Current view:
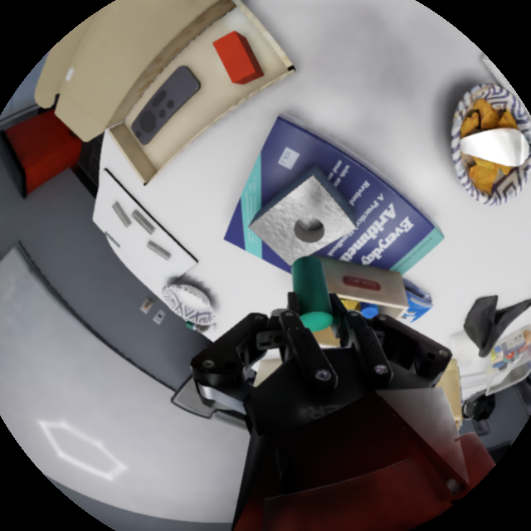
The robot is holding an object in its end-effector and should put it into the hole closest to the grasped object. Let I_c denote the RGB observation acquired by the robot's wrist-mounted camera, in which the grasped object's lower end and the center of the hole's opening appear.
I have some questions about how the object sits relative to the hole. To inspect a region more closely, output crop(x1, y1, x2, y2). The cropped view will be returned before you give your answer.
crop(200, 190, 400, 390)
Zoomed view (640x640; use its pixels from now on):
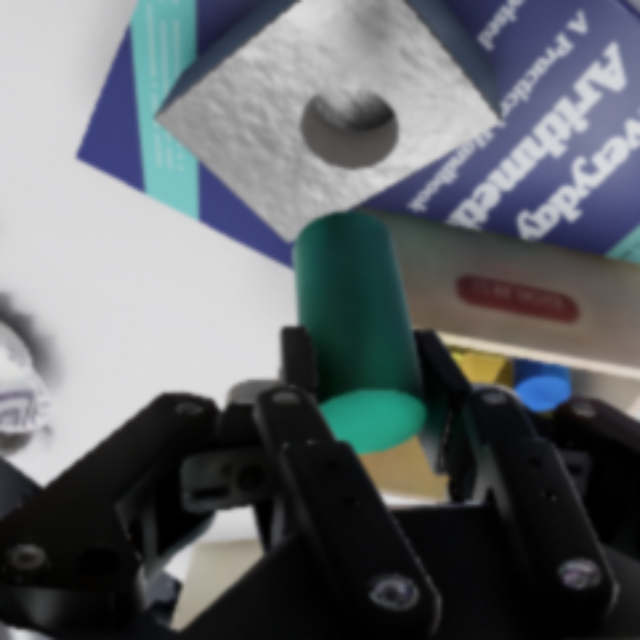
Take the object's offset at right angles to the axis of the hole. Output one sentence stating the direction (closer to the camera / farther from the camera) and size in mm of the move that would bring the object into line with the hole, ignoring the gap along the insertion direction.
Move it 16.7 mm closer to the camera.
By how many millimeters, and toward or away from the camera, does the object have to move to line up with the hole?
16.7 mm toward the camera.
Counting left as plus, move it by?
4.7 mm
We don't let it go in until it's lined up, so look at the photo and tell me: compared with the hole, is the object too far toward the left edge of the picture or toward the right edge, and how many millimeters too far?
Toward the right edge, 4.7 mm
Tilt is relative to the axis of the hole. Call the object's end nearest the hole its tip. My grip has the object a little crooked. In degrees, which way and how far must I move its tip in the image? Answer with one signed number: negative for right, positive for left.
-13°
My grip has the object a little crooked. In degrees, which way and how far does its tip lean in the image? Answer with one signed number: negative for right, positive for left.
13°
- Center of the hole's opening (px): [349, 129]
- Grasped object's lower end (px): [343, 248]
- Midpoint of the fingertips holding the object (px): [353, 360]
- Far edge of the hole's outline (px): [342, 168]
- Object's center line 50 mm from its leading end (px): [362, 389]
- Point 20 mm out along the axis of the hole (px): [342, 165]
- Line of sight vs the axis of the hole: 33°
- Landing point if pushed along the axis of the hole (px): [356, 172]
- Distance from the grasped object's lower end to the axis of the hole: 17.4 mm
